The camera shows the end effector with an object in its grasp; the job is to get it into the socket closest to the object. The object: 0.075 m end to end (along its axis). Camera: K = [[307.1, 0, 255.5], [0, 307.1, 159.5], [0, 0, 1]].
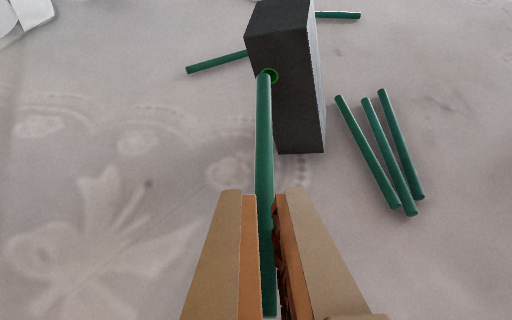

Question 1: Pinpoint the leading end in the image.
(263, 78)
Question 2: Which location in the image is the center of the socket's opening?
(269, 76)
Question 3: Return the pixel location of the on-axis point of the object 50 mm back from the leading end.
(264, 205)
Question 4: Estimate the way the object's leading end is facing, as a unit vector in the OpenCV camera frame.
[0.01, -0.79, 0.62]
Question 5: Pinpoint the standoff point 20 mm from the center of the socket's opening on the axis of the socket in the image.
(260, 109)
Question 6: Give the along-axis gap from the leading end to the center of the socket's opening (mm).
13.3 mm
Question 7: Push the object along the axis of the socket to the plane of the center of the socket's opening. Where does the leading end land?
(269, 56)
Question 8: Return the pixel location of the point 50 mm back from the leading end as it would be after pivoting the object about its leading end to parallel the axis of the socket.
(230, 199)
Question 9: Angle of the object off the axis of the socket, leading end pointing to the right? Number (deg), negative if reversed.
-10
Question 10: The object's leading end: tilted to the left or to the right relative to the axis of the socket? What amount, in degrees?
left, 10 degrees
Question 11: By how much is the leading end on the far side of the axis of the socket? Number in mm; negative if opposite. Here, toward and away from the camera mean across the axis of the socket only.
-8.3
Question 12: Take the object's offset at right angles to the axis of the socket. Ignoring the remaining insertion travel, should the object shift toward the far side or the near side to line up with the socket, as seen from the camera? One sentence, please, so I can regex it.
It should shift toward the far side.
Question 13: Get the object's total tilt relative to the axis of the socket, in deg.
10 degrees
